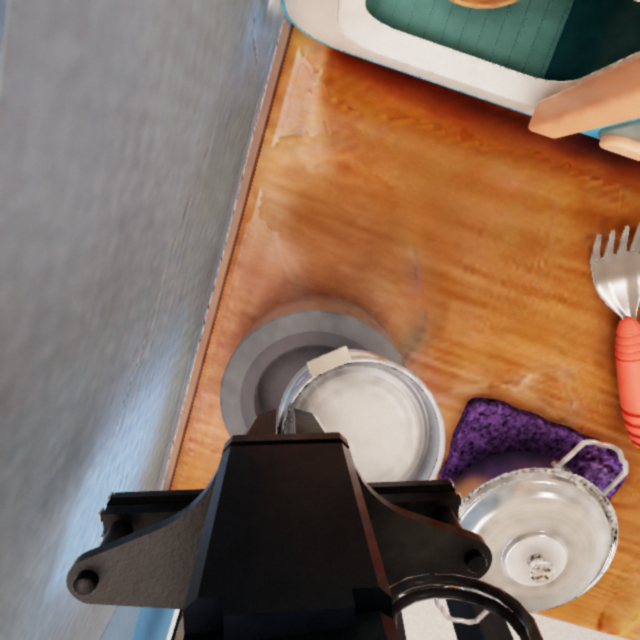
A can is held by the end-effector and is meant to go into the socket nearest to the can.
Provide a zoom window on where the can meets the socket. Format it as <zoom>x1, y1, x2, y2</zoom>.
<zoom>150, 170, 510, 530</zoom>
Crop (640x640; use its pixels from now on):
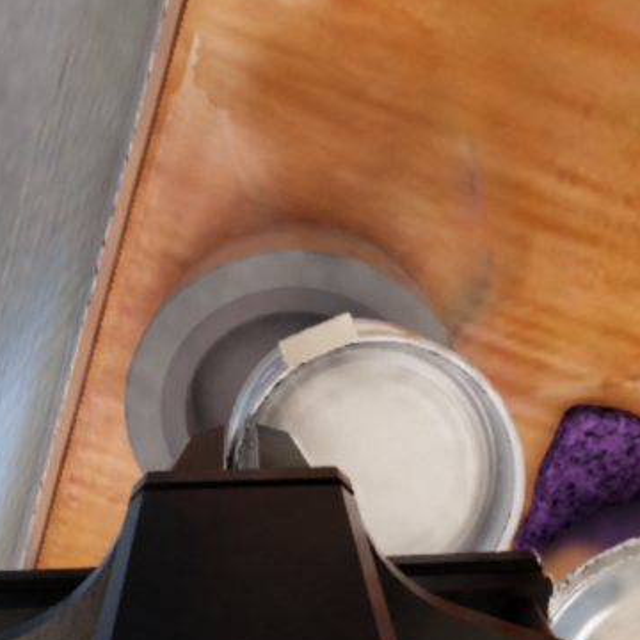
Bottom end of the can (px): (355, 446)
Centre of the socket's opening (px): (295, 415)
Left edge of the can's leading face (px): (226, 451)
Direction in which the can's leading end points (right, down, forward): [-0.08, -0.02, 1.00]
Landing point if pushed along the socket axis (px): (349, 385)

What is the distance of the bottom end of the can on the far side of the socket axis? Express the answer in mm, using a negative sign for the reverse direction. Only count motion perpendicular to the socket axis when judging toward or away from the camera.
-9.6

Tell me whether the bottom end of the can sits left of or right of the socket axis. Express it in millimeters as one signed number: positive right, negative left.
16.7

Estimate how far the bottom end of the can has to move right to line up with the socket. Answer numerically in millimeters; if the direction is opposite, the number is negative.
-16.7

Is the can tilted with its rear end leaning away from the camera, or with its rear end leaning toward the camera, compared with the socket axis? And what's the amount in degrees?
Toward, 14 deg

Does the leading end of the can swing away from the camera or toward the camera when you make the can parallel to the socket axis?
Toward

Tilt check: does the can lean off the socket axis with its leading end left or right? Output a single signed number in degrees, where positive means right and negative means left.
-6

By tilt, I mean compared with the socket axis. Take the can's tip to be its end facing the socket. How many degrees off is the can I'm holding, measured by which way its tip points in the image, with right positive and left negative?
-6°
